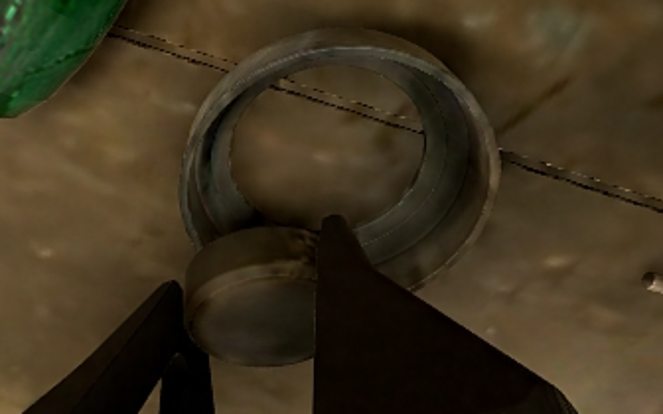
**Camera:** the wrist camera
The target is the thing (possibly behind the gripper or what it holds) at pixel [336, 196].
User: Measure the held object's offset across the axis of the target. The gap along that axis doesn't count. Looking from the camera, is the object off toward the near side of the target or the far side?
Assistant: Far side
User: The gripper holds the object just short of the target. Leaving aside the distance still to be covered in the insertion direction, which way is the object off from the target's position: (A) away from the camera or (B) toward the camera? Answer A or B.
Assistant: A
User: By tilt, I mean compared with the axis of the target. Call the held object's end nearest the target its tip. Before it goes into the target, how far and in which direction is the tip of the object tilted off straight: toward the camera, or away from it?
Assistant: 13° toward the camera
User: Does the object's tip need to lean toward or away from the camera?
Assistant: It needs to lean away from the camera.
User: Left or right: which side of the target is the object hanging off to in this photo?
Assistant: left
